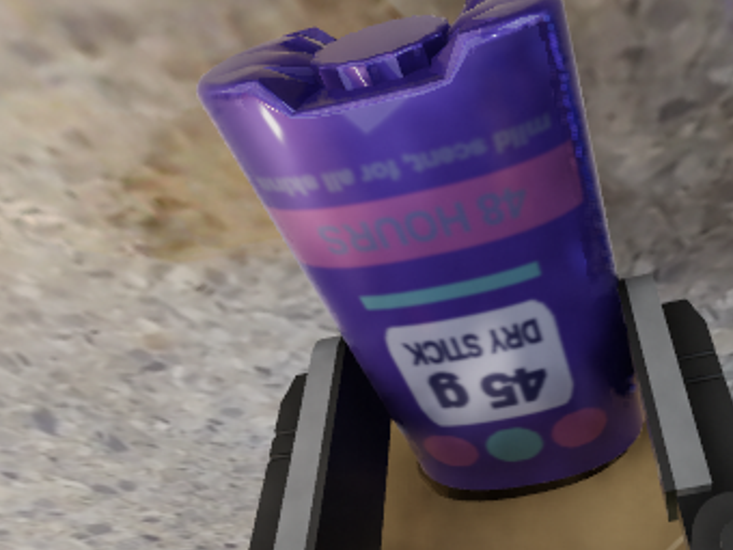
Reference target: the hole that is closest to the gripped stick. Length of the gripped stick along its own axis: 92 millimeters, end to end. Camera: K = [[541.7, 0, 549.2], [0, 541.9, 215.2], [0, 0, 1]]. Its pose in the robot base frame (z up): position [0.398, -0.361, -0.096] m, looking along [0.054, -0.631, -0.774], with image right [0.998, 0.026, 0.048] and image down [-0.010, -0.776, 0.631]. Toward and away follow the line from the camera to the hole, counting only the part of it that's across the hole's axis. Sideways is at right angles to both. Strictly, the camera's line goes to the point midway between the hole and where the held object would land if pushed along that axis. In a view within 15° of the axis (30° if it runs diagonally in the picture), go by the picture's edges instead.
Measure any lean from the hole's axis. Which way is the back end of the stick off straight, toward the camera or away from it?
Away from the camera, by 3°.
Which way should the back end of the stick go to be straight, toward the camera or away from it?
Toward the camera, by 3°.
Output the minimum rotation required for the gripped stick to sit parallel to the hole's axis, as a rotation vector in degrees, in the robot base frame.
[5, 1, 2]
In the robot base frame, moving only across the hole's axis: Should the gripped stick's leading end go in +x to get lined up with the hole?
No
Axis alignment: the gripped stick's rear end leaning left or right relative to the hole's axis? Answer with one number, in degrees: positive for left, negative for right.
-4
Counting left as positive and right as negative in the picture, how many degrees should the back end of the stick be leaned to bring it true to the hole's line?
4°
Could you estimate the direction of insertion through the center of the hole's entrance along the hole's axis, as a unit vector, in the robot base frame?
[0.26, -0.96, 0.00]
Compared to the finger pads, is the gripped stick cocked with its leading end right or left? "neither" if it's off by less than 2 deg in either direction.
neither
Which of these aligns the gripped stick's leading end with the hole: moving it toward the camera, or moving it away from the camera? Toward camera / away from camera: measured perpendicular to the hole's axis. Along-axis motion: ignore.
Away
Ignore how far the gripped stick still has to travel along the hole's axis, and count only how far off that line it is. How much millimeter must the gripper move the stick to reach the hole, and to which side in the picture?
2 mm to the left
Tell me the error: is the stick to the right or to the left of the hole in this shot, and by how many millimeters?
To the right, 2 millimeters
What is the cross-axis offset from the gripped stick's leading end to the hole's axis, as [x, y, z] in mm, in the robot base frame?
[-2.3, -0.6, -1.1]
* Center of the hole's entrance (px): [524, 432]
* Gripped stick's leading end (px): [530, 426]
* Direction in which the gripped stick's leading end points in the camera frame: [0.21, 0.80, 0.56]
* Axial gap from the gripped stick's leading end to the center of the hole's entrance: 4 mm
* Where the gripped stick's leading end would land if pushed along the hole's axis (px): [534, 434]
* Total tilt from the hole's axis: 5 deg
